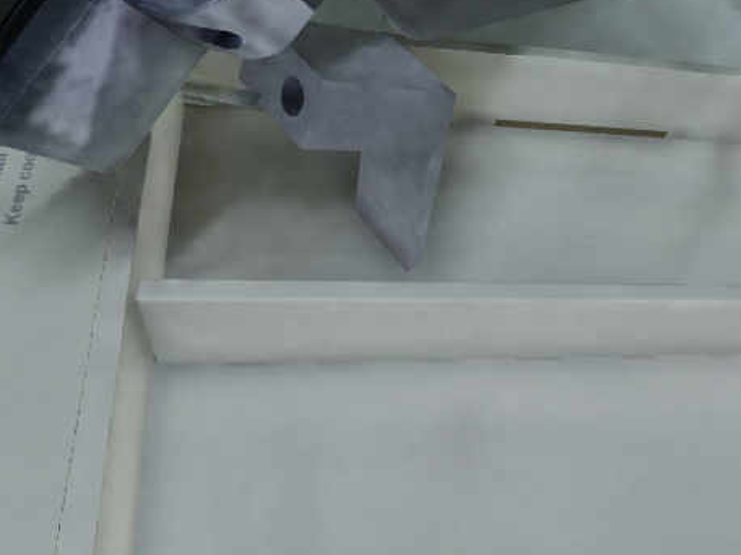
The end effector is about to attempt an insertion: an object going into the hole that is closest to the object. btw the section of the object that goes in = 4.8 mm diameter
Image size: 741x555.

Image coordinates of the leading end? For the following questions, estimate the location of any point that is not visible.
(258, 99)

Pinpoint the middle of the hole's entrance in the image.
(292, 96)

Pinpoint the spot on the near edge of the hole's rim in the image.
(303, 97)

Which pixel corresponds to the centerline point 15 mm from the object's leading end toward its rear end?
(200, 90)

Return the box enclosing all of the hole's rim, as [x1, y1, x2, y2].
[281, 76, 303, 116]

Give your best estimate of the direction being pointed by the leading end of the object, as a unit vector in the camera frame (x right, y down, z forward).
[0.36, -0.16, 0.92]

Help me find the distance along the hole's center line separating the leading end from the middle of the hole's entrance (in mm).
4.2 mm

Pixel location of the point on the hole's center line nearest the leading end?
(272, 94)

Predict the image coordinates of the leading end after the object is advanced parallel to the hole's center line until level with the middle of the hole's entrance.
(277, 101)

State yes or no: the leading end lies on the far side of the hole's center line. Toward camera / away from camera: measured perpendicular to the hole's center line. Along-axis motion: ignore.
yes

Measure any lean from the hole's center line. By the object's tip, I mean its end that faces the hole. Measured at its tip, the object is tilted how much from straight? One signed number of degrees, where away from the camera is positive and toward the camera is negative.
+20°

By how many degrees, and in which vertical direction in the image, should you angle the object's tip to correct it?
3° up

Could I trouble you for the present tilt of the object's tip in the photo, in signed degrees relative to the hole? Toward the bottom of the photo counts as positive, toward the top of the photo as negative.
+3°

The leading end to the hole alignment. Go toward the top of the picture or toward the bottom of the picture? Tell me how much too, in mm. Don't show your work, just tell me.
up, 1.1 mm
